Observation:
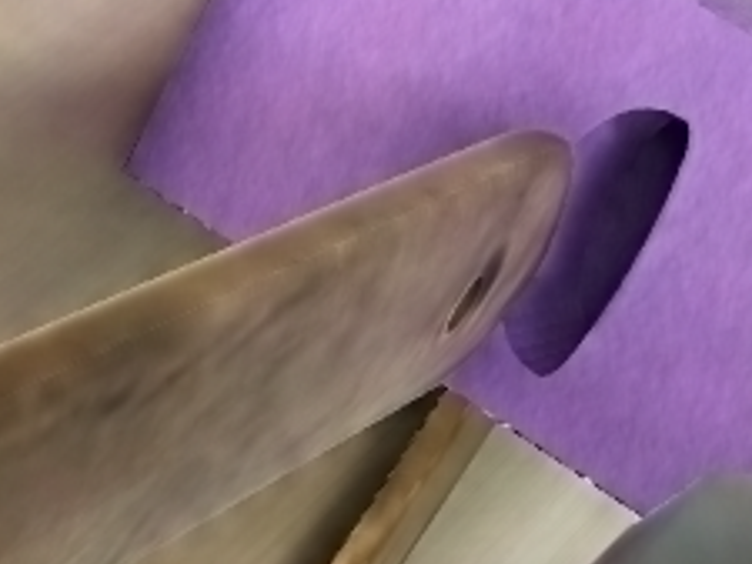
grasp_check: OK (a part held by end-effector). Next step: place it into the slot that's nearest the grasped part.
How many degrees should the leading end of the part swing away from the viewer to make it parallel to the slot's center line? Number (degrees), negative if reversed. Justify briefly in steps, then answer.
Leading end at (497, 236)
50 mm back along its center line: (313, 323)
If it were straight, that would be at (283, 269)
The difference has a component of 20.2 px toward the viewer
At about 11.15 px/mm, that's 20.2 / 11.15 = 1.8 mm
Its tail end leans asin(1.8 / 50) = 2° that way, so its leading end points away from the viewer
Answer: -2

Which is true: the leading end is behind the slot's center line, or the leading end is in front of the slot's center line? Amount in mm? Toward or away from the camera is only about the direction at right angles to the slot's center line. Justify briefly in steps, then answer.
Leading end at (497, 236), slot at (583, 233)
Gap along the axis ≈ 2.1 mm
Pushed straight in, it lands at (505, 235)
Its miss has a component of 77.9 px away from the viewer
Scale that way ≈ 9.61 px/mm
Offset = 77.9 / 9.61 = 8.1 mm
Answer: 8.1 mm behind

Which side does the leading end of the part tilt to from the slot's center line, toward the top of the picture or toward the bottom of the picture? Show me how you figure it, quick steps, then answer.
Leading end at (497, 236)
50 mm back along its center line: (313, 323)
If it were straight, that would be at (283, 269)
The difference has a component of 58.7 px toward the bottom of the picture
At about 12.28 px/mm, that's 58.7 / 12.28 = 4.8 mm
Its tail end leans asin(4.8 / 50) = 6° that way, so its leading end points toward the top of the picture
Answer: Up
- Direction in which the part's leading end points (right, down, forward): [0.34, -0.17, 0.92]
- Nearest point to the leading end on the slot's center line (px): (576, 234)
